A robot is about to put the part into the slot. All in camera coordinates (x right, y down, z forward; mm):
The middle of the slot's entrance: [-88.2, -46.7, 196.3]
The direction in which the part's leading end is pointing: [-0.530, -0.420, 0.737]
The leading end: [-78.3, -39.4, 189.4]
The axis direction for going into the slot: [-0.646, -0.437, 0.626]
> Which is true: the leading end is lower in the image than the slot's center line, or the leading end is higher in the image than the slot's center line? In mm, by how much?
2.0 mm lower
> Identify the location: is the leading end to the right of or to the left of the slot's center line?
Right
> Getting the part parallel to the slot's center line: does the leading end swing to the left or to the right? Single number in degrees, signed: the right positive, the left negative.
-8
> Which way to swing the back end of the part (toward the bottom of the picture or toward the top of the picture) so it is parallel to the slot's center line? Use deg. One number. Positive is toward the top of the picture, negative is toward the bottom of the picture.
-5
